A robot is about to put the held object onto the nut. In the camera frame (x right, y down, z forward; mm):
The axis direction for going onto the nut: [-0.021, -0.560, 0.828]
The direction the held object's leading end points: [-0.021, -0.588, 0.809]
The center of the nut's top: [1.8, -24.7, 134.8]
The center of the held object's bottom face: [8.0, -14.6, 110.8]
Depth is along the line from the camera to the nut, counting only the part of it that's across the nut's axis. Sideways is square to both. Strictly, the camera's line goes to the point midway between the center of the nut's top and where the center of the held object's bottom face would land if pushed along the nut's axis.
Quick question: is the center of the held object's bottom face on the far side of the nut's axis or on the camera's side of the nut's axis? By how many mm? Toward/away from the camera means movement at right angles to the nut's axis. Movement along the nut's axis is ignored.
4.3 mm to the camera's side

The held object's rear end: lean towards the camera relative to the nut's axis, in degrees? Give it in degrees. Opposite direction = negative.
-1.9

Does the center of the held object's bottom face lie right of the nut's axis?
yes
